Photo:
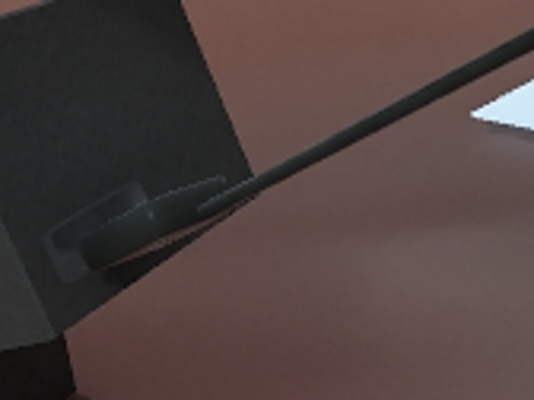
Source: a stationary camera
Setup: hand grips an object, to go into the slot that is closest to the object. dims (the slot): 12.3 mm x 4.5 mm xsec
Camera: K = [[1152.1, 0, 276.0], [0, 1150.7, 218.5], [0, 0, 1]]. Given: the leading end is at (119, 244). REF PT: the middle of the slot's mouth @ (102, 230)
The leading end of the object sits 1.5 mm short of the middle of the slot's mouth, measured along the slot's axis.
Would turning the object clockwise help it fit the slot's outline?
No.
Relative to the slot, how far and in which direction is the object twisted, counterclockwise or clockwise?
It's twisted 9° clockwise.
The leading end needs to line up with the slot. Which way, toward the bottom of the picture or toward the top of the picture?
Up
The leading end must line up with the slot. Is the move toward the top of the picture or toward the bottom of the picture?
Up
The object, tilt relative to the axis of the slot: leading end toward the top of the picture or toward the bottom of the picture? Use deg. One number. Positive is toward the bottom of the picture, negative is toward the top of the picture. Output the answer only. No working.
9
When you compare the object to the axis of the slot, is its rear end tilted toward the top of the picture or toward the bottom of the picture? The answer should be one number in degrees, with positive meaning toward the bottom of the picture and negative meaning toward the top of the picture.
-9
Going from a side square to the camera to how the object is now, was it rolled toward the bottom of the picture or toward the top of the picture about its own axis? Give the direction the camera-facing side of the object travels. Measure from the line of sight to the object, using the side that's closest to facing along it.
Up
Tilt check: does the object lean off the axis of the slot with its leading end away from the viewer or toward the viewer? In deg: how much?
5 deg away
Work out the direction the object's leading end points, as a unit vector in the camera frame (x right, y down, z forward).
[-0.67, 0.33, 0.66]
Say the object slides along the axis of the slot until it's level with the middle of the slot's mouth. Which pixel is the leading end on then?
(108, 247)
